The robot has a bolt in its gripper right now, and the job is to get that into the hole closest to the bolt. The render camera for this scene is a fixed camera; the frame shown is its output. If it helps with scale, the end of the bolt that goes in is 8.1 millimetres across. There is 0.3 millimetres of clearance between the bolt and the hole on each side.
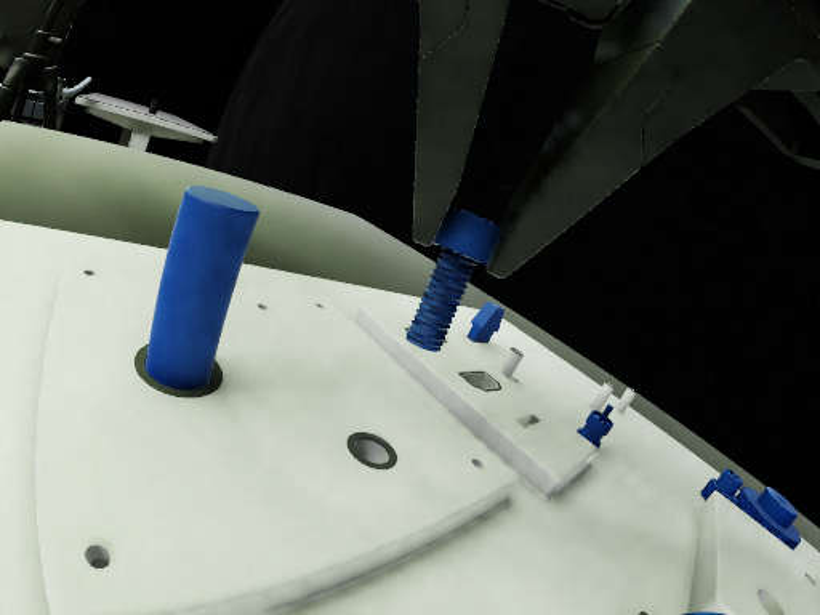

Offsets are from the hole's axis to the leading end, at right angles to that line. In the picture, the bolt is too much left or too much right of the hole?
Too much left
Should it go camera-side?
Yes.
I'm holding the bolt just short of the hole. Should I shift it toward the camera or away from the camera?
I should shift it toward the camera.
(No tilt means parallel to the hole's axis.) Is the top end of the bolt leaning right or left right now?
Left
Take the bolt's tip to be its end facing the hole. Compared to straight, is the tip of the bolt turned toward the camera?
Yes
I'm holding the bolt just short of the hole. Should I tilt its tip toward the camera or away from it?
Away from the camera.
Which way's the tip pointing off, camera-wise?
Toward the camera.
